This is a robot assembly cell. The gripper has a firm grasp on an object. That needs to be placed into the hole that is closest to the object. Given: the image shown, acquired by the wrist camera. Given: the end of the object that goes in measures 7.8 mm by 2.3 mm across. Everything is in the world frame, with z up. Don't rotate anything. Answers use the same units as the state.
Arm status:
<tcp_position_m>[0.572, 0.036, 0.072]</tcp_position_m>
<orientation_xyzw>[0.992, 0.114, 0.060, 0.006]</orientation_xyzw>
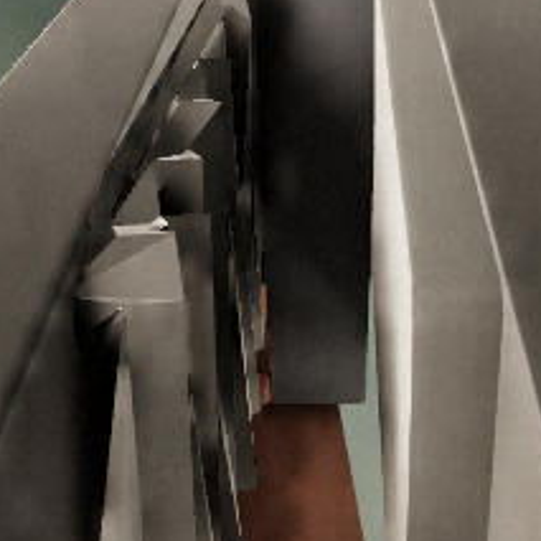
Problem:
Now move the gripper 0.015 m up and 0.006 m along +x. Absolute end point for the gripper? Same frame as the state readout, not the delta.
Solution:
[0.578, 0.036, 0.087]

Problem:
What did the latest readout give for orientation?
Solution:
[0.992, 0.114, 0.060, 0.006]
